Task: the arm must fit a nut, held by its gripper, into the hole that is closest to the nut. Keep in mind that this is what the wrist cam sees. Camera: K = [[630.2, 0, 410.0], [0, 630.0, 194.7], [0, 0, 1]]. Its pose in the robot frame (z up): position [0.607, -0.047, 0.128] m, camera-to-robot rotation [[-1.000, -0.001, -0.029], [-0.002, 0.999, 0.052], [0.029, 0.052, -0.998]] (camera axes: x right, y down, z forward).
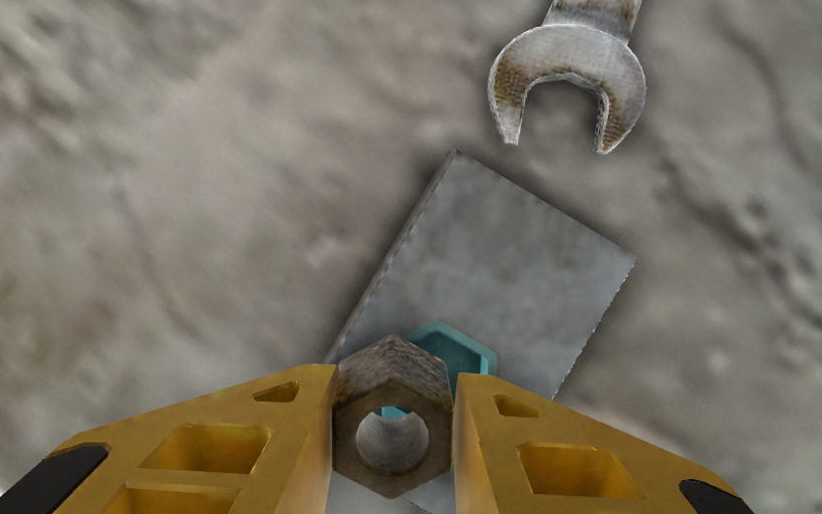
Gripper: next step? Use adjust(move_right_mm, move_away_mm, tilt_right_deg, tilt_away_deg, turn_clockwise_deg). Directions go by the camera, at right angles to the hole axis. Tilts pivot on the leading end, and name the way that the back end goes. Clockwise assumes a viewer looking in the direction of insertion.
adjust(7.2, 3.0, 1, -8, 0)
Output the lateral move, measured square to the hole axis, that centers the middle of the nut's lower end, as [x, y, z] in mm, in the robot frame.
[-7.5, 2.3, 0.0]
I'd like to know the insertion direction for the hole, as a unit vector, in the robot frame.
[0.00, 0.00, -1.00]
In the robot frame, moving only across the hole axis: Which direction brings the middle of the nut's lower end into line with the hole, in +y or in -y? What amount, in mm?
2.3 mm +y
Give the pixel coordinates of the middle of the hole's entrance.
[434, 388]
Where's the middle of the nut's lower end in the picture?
[392, 390]
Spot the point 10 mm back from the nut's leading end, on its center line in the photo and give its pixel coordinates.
[392, 424]
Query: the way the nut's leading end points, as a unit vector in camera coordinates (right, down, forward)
[-0.03, -0.20, 0.98]
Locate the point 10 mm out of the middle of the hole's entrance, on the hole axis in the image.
[439, 411]
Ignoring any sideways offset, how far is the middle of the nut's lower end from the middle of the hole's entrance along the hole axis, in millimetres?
7.0 mm
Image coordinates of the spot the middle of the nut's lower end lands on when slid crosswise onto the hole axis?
[437, 404]
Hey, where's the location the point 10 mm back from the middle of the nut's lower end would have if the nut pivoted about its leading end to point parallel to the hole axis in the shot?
[392, 415]
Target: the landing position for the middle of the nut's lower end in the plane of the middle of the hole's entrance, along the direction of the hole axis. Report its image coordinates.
[392, 376]
